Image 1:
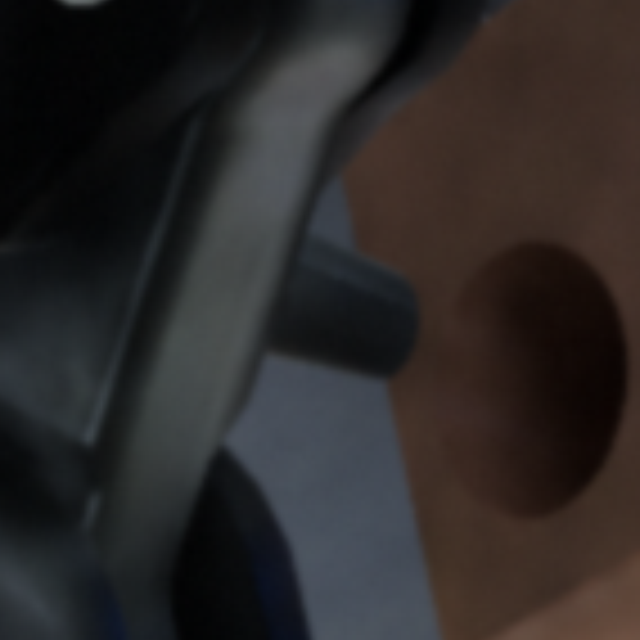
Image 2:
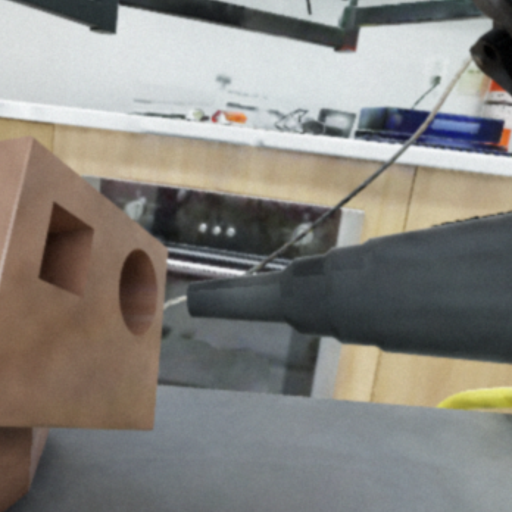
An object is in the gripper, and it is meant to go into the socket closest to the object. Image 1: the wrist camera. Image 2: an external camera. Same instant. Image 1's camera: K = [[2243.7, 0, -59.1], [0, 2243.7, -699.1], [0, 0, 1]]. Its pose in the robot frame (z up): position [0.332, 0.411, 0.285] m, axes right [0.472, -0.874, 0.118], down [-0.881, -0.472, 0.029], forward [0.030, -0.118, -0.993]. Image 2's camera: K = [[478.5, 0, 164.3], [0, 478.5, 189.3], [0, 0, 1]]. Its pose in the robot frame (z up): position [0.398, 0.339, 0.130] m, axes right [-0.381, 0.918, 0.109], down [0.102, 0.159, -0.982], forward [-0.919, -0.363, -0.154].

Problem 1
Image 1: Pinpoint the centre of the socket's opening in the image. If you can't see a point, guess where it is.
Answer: (527, 376)
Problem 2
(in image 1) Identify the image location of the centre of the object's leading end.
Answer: (382, 324)
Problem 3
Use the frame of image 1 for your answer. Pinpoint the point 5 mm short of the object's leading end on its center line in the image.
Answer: (343, 311)
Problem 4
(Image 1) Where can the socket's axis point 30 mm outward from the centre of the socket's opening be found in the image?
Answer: (295, 288)
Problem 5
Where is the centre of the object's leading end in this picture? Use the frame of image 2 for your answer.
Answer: (192, 299)
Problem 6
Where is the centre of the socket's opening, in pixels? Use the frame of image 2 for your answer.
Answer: (139, 291)
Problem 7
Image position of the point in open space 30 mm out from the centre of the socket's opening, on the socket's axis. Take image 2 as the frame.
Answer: (237, 289)
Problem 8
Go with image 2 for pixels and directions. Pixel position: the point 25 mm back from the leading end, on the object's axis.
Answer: (280, 296)
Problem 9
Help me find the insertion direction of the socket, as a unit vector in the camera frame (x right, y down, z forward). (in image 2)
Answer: [-0.91, 0.10, 0.39]
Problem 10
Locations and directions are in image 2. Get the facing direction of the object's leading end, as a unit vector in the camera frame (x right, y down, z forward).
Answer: [-0.92, 0.12, 0.38]
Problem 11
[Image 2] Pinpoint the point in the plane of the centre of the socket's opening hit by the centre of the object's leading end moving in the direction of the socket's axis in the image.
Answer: (143, 300)
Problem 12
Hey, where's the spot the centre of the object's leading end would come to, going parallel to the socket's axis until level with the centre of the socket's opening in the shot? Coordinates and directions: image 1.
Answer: (502, 369)
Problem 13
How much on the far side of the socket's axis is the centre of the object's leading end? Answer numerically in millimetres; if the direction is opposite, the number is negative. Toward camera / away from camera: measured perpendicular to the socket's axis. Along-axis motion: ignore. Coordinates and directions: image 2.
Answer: 2.2
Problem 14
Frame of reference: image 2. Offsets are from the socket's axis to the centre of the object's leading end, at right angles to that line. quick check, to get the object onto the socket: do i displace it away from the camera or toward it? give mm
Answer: toward the camera, 2.2 mm
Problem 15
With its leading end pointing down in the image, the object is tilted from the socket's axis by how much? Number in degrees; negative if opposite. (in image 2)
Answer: 1
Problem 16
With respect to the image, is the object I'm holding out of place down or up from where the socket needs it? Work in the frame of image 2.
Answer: down
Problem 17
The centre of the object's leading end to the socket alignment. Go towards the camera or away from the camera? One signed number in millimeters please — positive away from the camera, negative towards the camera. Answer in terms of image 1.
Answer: -3.4
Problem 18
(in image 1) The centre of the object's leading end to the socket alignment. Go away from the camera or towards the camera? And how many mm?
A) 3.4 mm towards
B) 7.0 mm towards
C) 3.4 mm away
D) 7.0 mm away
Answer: A
